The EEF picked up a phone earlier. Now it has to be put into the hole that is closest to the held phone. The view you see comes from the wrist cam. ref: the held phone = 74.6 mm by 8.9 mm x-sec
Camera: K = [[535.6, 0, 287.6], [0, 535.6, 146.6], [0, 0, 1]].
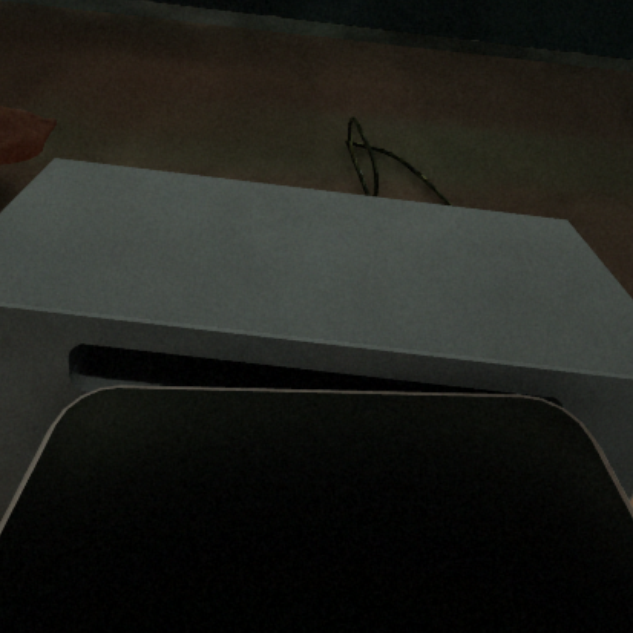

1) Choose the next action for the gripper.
Turn the phone 8° clockwise, as seen from its tail end. Then guide it straight in.

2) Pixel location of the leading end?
(316, 403)

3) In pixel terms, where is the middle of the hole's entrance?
(316, 394)

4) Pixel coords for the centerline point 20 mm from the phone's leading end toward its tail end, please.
(317, 547)

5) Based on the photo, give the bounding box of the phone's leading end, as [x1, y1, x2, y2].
[92, 378, 550, 428]

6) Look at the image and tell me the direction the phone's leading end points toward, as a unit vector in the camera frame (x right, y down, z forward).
[0.04, -0.40, 0.92]

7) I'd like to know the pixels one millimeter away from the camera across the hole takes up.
4.7

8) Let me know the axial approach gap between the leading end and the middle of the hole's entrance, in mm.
2 mm

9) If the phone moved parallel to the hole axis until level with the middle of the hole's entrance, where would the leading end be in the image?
(316, 394)
